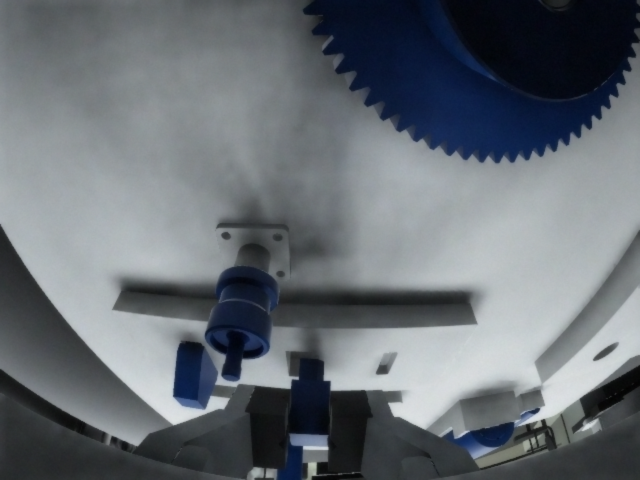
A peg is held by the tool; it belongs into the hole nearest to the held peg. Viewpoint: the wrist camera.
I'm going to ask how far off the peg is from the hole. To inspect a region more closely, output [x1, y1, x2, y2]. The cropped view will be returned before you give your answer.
[240, 320, 380, 460]
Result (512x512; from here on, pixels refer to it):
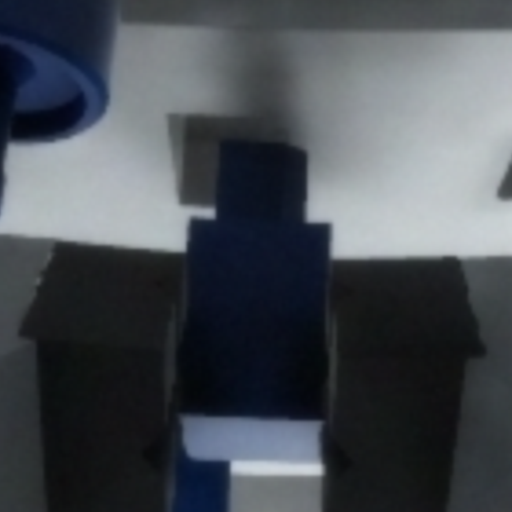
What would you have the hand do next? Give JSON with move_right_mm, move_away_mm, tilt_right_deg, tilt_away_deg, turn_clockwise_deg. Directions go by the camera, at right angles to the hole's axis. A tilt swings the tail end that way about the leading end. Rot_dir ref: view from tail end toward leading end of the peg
{"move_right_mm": -3.2, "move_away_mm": 0.1, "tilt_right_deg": 1, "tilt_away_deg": -2, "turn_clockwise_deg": 0}
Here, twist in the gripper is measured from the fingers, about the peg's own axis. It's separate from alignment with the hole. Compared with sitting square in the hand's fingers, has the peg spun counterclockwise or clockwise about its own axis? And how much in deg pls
0°
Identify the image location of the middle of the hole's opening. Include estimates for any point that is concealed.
(229, 166)
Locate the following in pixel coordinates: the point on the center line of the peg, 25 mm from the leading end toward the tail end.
(252, 438)
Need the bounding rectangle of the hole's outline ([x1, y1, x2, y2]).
[168, 115, 287, 209]
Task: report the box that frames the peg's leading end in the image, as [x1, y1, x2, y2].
[220, 139, 307, 210]
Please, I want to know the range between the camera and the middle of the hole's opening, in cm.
10.9 cm
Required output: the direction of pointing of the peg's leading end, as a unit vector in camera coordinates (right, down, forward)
[0.03, -0.67, 0.74]
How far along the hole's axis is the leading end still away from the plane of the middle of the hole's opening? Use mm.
1.1 mm
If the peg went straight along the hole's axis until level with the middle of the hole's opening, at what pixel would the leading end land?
(264, 167)
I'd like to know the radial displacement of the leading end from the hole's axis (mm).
3.2 mm
